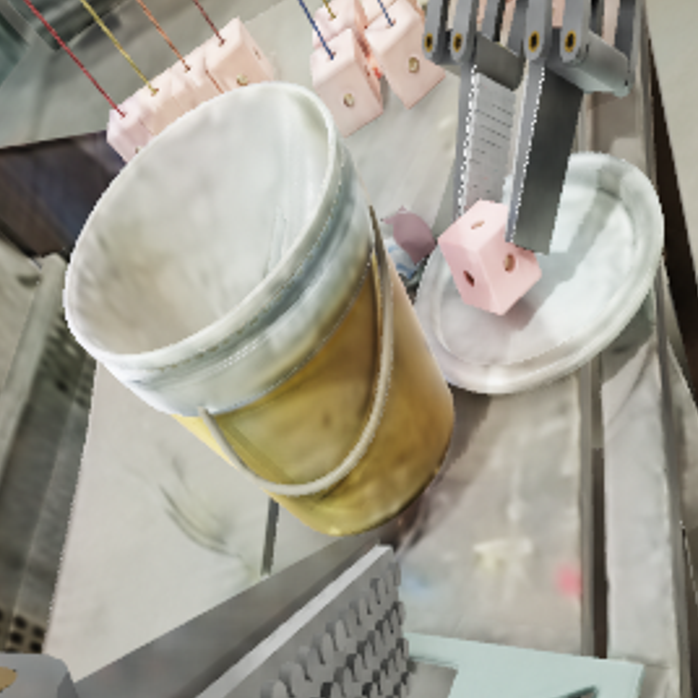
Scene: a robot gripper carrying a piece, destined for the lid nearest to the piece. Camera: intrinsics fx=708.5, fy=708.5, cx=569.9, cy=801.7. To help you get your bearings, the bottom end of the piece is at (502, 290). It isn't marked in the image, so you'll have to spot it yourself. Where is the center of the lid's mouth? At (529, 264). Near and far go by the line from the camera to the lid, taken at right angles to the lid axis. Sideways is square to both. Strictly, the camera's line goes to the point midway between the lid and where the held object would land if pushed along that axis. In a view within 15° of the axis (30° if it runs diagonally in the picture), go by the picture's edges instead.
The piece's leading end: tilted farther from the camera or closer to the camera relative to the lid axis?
closer
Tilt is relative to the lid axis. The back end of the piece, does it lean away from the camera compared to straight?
Yes
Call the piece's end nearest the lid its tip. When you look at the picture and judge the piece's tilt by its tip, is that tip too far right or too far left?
The tip is too far left.
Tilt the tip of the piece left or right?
Right
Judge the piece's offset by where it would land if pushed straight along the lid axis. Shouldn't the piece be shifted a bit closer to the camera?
No
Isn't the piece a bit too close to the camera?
Yes
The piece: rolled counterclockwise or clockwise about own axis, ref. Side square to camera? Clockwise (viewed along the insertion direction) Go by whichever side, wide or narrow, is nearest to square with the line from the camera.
counterclockwise
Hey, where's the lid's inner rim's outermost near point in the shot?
(565, 340)
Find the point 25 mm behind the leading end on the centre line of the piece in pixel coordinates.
(481, 234)
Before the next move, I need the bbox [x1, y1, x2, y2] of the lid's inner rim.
[430, 167, 639, 364]
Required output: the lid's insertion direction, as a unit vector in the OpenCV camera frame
[0.35, 0.22, 0.91]
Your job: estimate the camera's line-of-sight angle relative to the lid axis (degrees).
55°
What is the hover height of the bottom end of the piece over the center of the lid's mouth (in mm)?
5 mm
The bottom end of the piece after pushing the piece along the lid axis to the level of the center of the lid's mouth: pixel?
(507, 300)
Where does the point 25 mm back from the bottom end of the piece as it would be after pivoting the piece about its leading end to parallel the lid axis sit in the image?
(478, 242)
